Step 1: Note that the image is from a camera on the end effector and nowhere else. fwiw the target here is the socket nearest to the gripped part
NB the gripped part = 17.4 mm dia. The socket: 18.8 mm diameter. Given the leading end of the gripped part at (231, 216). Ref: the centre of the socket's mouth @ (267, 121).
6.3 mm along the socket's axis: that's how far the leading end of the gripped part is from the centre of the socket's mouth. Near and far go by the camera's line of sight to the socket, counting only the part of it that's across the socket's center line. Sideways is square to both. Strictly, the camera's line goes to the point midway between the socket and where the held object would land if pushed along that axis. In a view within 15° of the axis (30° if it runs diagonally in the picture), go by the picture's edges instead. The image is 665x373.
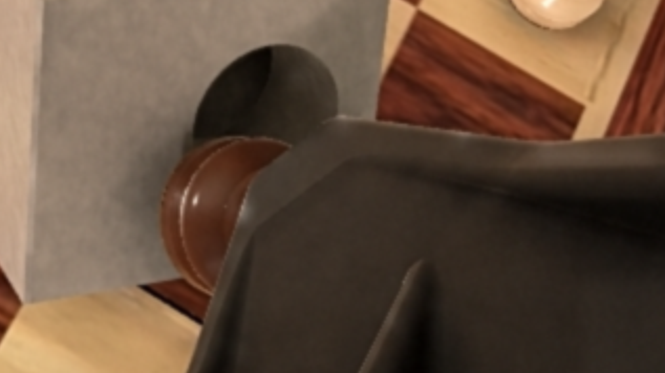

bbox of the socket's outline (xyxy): [193, 44, 338, 196]
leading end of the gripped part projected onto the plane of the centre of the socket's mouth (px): (206, 190)
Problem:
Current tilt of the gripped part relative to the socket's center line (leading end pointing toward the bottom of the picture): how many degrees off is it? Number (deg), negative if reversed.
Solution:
+15
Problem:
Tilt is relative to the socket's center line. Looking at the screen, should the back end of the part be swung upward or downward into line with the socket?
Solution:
downward
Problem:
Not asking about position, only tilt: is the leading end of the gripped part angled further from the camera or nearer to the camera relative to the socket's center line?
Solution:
further
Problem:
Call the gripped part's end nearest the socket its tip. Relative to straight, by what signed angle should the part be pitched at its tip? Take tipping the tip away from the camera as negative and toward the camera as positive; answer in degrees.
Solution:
+17°
